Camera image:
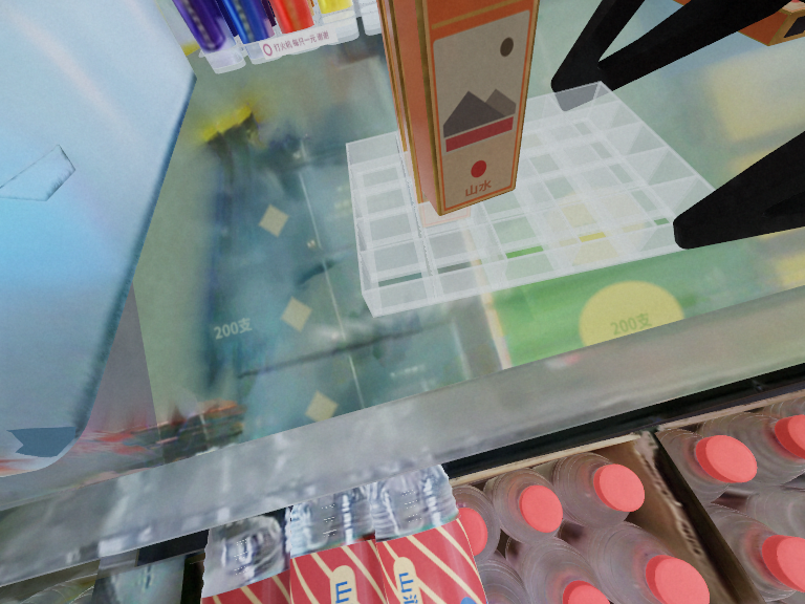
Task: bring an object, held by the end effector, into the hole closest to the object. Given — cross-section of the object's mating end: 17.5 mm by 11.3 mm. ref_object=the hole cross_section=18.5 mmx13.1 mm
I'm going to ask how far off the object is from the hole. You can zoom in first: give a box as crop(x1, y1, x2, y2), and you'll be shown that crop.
crop(190, 0, 650, 460)
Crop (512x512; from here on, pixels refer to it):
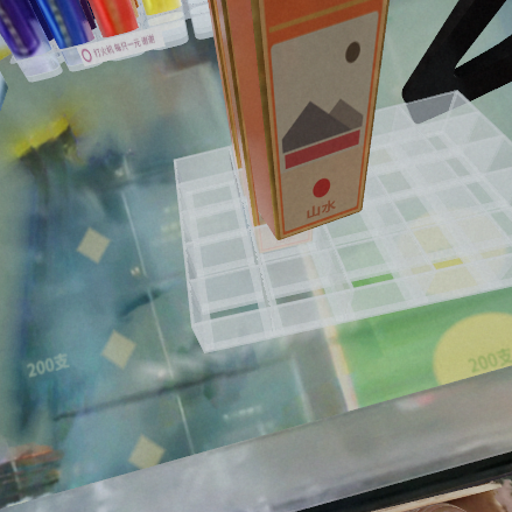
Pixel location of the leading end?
[308, 211]
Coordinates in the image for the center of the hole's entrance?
[304, 276]
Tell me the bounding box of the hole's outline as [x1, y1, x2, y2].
[262, 249, 350, 305]
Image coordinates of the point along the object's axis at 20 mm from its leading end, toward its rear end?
[306, 98]
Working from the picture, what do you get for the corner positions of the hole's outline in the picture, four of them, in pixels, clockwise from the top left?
[262, 265], [333, 249], [350, 288], [273, 305]
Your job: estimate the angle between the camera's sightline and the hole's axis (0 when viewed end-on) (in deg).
39.9 degrees
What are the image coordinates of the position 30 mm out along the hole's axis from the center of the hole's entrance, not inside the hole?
[307, 163]
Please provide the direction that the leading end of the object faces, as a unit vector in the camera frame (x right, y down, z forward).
[0.17, 0.58, 0.80]
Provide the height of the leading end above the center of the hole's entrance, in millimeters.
20.0 mm
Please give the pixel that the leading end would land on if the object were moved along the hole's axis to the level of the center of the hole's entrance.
[306, 277]
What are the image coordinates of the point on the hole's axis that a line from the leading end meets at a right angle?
[305, 210]
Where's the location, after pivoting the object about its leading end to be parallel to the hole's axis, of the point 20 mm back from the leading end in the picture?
[311, 102]
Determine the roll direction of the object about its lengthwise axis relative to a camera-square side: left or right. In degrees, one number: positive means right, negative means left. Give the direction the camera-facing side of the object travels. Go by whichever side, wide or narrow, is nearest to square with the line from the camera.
24.0
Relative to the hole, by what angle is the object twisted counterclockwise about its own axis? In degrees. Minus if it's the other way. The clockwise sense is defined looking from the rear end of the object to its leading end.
9.4
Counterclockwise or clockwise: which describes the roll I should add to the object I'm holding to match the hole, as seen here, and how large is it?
Clockwise, 9.4°.
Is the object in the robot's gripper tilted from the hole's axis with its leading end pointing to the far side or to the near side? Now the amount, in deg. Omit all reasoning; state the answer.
near side, 4.8 degrees
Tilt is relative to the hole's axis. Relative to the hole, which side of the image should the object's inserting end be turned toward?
Left
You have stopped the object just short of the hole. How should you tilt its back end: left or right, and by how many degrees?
Right, 2.0°
